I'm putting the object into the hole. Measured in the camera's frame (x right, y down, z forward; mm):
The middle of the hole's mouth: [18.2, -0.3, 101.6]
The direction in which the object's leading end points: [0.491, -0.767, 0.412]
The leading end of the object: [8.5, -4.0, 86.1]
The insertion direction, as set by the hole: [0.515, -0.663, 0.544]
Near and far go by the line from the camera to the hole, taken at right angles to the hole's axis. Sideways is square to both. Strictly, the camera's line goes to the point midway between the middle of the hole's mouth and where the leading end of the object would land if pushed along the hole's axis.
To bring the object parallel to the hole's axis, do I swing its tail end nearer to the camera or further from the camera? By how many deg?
9° nearer

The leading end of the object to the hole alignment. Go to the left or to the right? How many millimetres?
8.4 mm right

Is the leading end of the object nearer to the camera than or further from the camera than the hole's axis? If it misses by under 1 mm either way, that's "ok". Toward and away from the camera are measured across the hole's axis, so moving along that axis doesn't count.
Nearer
